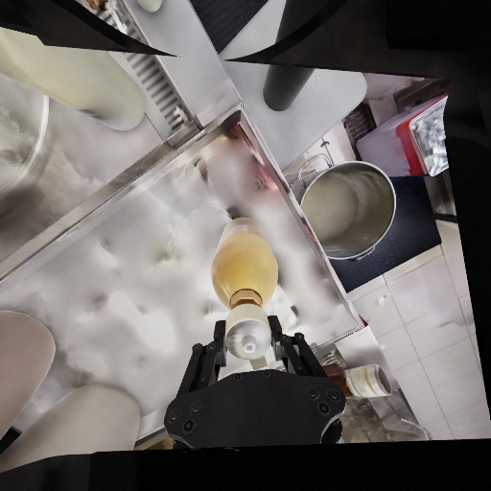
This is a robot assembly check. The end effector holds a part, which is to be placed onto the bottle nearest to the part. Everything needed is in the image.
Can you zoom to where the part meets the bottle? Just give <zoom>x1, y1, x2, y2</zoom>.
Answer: <zoom>200, 290, 300, 390</zoom>
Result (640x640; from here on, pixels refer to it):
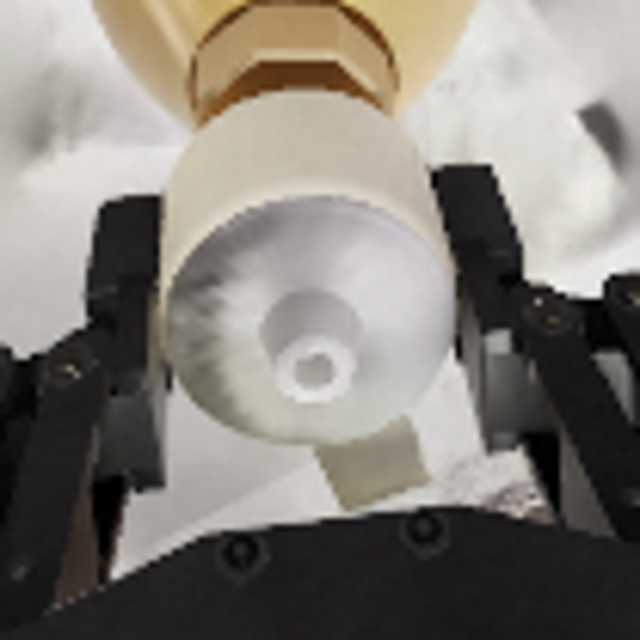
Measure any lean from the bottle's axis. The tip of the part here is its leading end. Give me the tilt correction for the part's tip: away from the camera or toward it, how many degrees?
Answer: Toward the camera, 5°
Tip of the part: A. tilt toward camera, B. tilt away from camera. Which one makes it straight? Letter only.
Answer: A
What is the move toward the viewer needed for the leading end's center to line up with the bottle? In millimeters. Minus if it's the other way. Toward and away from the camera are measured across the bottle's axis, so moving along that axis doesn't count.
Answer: +2
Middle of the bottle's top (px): (294, 137)
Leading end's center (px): (299, 205)
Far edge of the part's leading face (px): (307, 322)
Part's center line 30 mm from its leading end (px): (312, 363)
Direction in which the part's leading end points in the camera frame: [-0.04, -0.21, 0.98]
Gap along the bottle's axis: 13 mm
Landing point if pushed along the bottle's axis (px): (295, 148)
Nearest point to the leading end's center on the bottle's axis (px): (298, 194)
